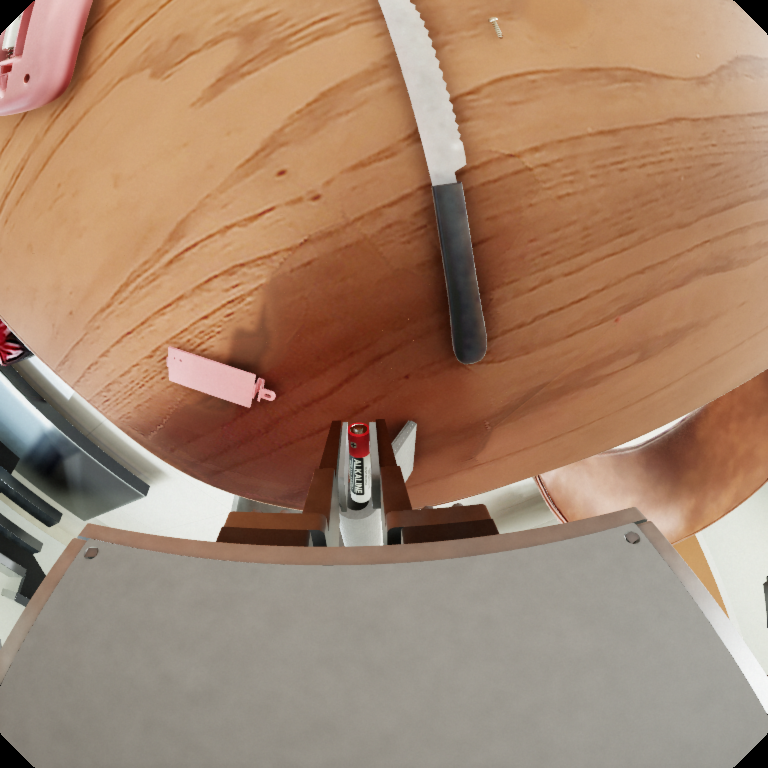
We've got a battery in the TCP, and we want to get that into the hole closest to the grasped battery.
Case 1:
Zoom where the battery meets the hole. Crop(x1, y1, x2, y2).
crop(310, 430, 410, 530)
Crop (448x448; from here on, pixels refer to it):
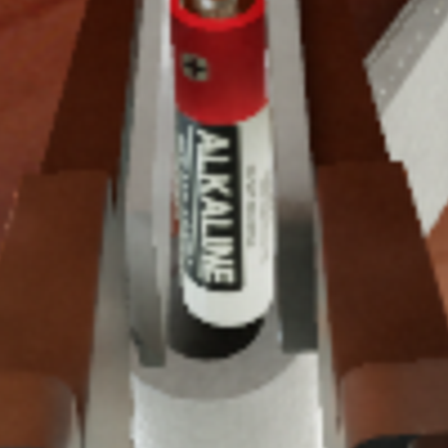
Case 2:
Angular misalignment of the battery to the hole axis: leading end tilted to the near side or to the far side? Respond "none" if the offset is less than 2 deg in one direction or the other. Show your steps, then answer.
If it were straight, the battery would be seen about 31° from end-on
It's seen about 42° from end-on
Its back end leans 42 - 31 = 11° to the far side, so its leading end points to the near side
=> Near side
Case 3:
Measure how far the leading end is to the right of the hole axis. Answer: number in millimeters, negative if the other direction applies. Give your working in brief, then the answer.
Leading end at [228, 294], hole at [208, 312]
Gap along the axis ≈ 4.0 mm
Pushed straight in, it lands at [230, 312]
Its miss has a component of 22.0 px right
Scale that way ≈ 8.59 px/mm
Offset = 22.0 / 8.59 = 2.6 mm
=> 2.6
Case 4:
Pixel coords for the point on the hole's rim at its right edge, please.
[264, 305]
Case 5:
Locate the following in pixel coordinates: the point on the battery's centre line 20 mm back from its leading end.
[223, 169]
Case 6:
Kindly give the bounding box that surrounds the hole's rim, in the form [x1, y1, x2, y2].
[152, 265, 264, 360]
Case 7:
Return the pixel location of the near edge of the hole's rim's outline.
[214, 360]
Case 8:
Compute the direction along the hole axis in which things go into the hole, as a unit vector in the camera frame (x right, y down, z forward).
[0.01, 0.75, 0.66]
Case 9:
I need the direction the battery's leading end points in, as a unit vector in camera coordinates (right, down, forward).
[-0.02, 0.87, 0.50]
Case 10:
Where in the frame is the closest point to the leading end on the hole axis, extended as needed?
[206, 294]
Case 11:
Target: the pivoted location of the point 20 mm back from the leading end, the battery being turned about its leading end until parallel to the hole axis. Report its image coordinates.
[216, 196]
